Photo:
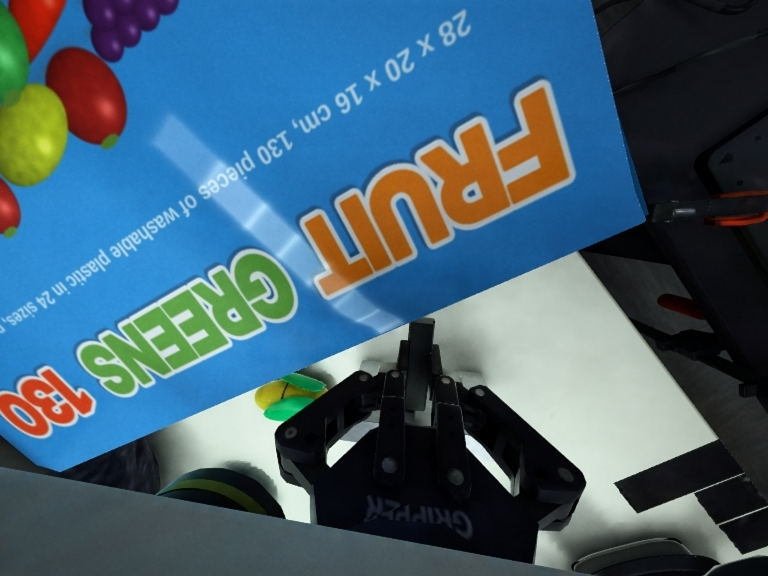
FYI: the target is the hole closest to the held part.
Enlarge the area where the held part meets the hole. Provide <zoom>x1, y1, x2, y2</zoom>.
<zoom>370, 330, 500, 460</zoom>
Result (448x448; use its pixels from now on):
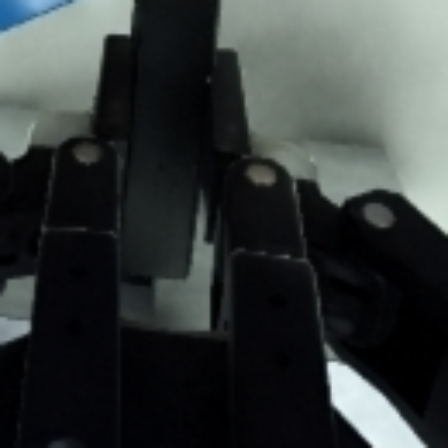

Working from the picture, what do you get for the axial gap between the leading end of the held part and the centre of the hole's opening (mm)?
10.0

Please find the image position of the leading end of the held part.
[150, 252]

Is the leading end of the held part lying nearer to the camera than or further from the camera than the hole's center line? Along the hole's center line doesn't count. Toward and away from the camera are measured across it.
Nearer

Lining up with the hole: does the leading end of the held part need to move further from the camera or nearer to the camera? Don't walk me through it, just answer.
Further

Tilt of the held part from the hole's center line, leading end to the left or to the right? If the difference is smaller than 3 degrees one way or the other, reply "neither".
neither

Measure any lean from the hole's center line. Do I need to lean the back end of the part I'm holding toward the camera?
Yes.

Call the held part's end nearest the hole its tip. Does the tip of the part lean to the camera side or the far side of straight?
It leans to the camera side, by 3°.

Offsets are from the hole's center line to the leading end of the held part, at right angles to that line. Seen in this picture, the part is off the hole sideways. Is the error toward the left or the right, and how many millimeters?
Toward the right, 8.6 mm

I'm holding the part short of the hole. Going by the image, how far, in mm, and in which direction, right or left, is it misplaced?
8.6 mm, right

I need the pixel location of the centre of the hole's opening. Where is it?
[110, 275]

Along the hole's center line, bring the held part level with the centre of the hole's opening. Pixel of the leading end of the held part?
[146, 290]

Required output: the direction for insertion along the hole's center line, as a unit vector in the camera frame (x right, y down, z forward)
[-0.06, 0.97, 0.25]

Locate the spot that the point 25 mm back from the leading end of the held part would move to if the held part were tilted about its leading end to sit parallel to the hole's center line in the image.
[159, 155]

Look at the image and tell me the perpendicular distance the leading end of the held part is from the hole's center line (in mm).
9.0
